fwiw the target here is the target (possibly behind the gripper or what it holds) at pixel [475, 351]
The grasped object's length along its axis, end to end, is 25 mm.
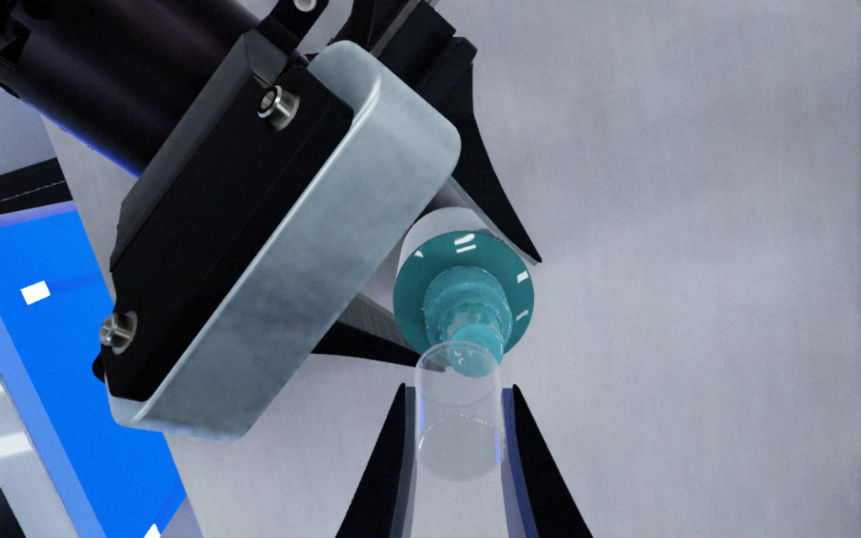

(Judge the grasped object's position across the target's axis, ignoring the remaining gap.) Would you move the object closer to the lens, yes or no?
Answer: Yes
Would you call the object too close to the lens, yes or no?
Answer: No
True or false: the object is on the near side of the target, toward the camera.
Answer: False
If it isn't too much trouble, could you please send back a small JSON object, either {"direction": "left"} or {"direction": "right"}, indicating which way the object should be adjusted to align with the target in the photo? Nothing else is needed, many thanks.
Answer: {"direction": "right"}
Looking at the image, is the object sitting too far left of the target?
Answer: Yes
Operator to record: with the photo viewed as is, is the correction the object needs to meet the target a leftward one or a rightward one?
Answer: Rightward
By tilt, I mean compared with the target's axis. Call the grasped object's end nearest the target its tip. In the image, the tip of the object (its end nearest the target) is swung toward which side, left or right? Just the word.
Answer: right
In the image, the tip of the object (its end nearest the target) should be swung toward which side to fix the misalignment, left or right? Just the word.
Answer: left
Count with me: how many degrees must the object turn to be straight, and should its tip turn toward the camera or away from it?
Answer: 16 degrees, away from the camera.
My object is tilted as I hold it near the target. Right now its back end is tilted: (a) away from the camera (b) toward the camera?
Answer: a
